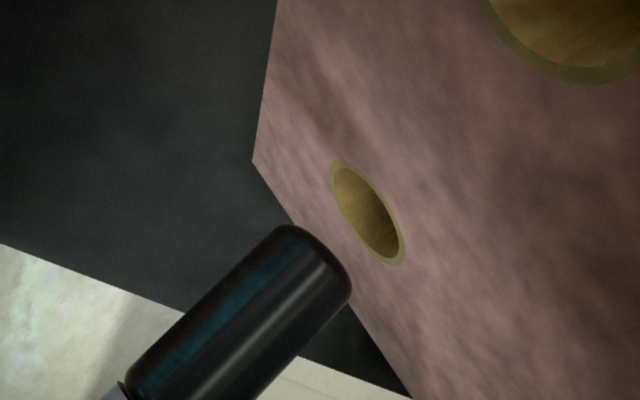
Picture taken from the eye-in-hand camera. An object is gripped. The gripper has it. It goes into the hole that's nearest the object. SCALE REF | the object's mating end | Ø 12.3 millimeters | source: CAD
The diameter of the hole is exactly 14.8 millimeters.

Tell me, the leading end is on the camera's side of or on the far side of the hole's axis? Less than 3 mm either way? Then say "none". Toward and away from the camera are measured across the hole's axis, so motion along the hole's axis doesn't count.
camera's side
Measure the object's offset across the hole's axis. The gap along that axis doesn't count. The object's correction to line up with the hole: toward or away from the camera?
Away
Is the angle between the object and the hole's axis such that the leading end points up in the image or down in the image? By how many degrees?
up, 12°
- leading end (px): (321, 254)
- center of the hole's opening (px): (365, 213)
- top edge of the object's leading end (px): (285, 217)
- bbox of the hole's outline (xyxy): [334, 167, 398, 258]
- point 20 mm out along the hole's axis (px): (245, 289)
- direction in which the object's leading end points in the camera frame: [0.68, -0.66, 0.30]
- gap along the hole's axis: 11.5 mm
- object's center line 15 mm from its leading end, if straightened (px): (213, 323)
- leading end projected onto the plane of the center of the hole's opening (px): (395, 206)
